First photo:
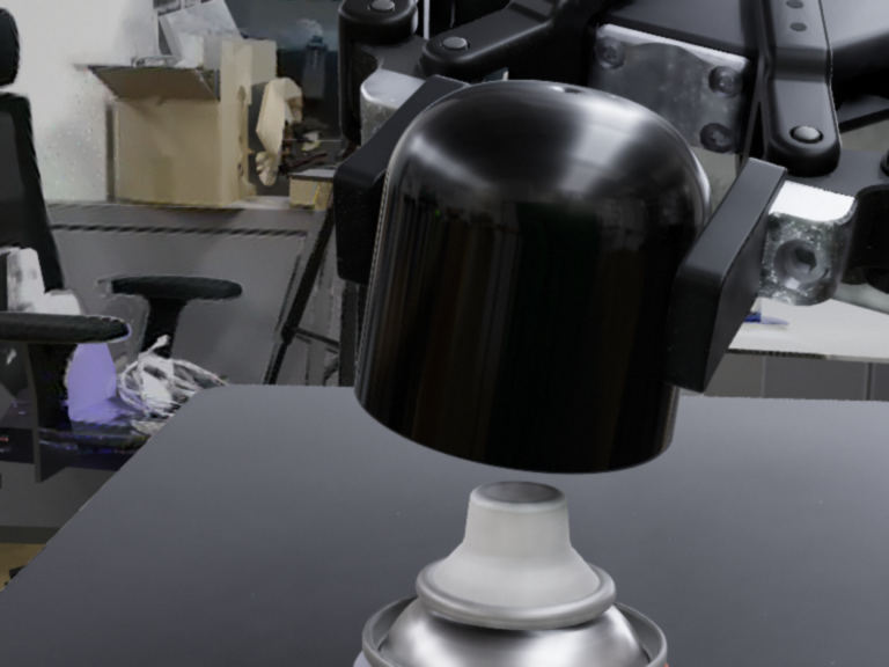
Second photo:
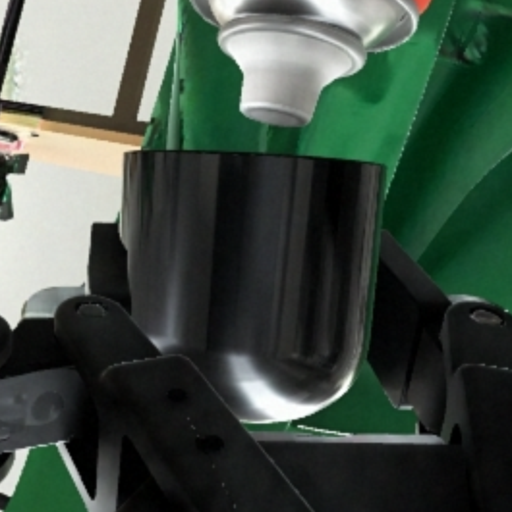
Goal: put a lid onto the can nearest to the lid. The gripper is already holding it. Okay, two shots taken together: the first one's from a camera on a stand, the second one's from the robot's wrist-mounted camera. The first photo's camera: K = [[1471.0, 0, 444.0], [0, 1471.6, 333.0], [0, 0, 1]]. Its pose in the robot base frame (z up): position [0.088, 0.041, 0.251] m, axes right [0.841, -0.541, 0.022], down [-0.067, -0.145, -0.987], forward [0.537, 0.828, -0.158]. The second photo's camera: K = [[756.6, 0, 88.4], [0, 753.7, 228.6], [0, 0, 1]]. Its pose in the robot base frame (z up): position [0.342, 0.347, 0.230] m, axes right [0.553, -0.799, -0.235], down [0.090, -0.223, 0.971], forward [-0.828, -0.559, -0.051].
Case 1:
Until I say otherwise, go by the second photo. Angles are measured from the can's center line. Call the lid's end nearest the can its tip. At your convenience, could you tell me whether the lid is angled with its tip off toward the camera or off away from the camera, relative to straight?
Toward
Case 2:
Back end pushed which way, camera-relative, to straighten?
Toward the camera.
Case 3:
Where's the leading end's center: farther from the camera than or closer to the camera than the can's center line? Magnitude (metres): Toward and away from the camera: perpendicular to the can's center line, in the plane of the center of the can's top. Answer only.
0.009 m closer
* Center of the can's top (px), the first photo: (518, 491)
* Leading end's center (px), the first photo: (513, 406)
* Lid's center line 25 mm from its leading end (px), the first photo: (537, 262)
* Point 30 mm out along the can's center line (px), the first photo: (524, 307)
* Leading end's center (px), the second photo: (250, 160)
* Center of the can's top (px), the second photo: (273, 118)
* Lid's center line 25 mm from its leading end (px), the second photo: (241, 278)
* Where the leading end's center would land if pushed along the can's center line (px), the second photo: (263, 105)
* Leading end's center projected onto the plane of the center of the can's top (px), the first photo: (510, 476)
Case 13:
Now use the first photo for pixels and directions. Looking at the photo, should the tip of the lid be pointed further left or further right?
It should be pointed further right.
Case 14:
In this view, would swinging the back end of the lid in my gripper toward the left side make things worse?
No
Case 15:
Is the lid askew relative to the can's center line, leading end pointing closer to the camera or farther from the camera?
Farther
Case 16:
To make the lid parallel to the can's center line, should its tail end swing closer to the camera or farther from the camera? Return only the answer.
Farther
